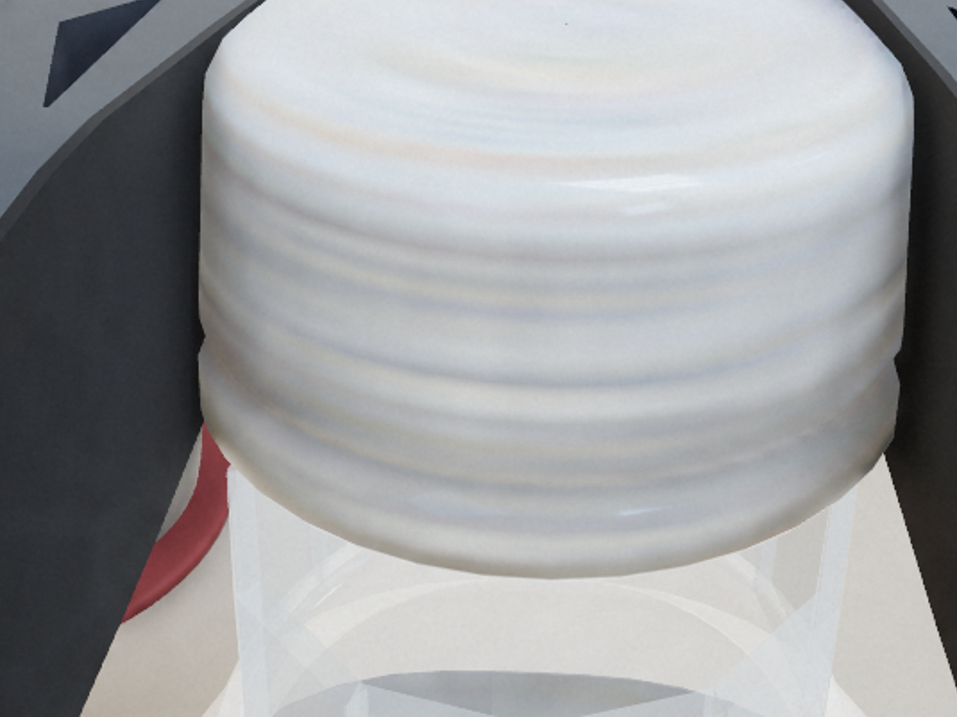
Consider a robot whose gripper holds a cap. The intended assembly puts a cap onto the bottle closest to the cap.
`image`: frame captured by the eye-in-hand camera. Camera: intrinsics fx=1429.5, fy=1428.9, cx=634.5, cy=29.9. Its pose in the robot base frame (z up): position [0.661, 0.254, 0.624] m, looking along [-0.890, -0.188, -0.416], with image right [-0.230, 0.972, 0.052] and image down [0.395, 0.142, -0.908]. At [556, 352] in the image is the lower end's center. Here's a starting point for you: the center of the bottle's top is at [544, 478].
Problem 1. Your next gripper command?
Swing the cap's tail end 5.9 degrees closer to the camera, pivoting on its lower end. Shift the cap 7 mm closer to the camera. Then slide it straight on.
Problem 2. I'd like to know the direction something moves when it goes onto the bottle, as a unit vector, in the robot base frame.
[0.00, 0.00, -1.00]
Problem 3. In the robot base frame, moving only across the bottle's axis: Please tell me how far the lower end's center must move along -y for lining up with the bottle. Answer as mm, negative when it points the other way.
-1
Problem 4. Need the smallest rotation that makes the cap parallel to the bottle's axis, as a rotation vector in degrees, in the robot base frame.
[-2, 6, 0]
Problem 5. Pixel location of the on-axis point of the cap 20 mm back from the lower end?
[566, 36]
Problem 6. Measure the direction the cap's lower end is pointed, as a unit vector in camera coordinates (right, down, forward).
[-0.05, 0.95, 0.32]
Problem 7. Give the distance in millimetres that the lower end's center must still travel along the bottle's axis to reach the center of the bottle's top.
3 mm
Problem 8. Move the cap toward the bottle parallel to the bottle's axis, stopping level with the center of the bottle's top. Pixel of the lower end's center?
[554, 398]
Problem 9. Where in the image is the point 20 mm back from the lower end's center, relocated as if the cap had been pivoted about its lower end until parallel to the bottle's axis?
[567, 50]
